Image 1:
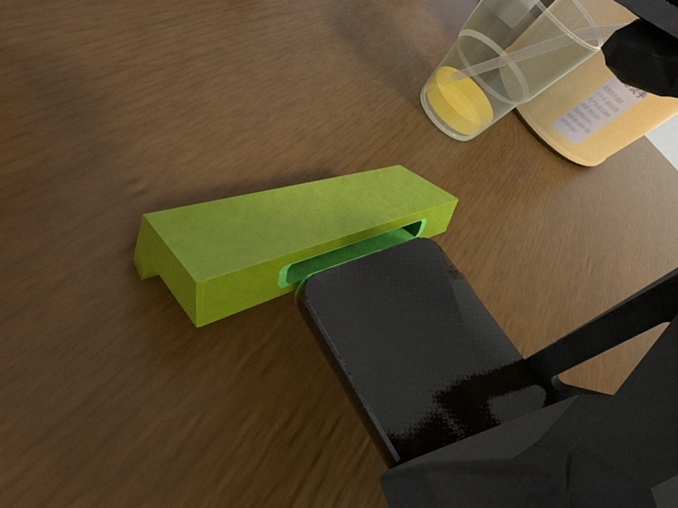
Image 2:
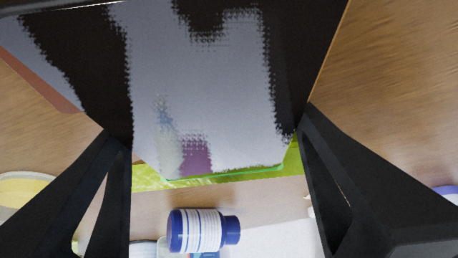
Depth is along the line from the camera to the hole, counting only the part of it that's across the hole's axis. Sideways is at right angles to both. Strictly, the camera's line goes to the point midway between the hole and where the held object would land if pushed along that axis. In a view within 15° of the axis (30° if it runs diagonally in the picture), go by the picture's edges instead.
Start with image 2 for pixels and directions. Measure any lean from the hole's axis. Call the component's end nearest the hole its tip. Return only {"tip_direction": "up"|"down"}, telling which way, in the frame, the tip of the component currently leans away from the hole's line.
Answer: {"tip_direction": "down"}
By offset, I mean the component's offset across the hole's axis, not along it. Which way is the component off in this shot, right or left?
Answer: It's off to the right.
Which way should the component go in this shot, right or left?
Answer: It should go left.
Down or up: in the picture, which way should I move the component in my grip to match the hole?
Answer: down
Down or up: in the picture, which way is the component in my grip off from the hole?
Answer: up
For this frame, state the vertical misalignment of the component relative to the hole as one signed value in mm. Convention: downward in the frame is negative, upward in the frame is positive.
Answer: +1 mm
